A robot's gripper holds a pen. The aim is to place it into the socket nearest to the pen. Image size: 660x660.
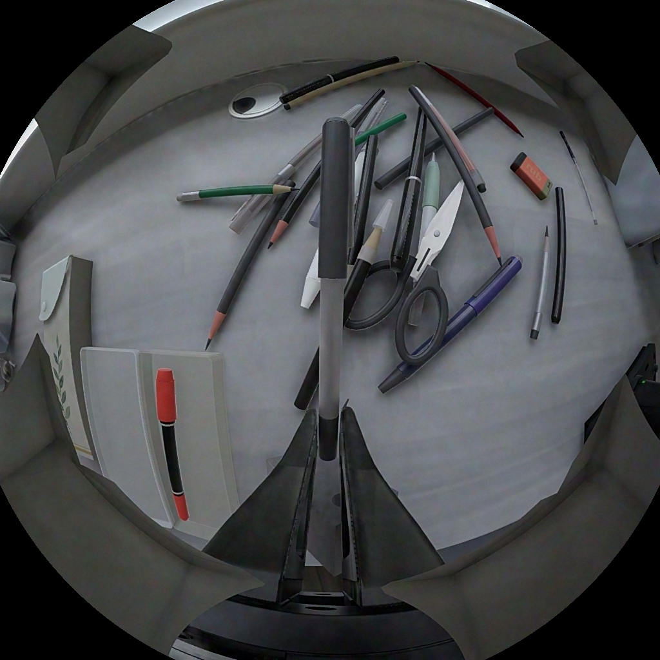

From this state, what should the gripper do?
Tilt the pen's back end 14° away from the viewer, pivoting on its leading end. Shift the pen 7.8 mm to the right and 8.0 mm toward the viewer. Then push it straight in.
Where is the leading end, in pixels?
(327, 455)
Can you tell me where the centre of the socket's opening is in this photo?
(343, 499)
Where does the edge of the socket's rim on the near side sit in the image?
(344, 507)
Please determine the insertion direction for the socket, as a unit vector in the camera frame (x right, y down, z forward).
[0.00, 1.00, 0.01]
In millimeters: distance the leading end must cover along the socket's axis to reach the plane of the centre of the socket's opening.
20.7 mm
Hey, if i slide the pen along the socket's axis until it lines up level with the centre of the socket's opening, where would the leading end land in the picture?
(327, 490)
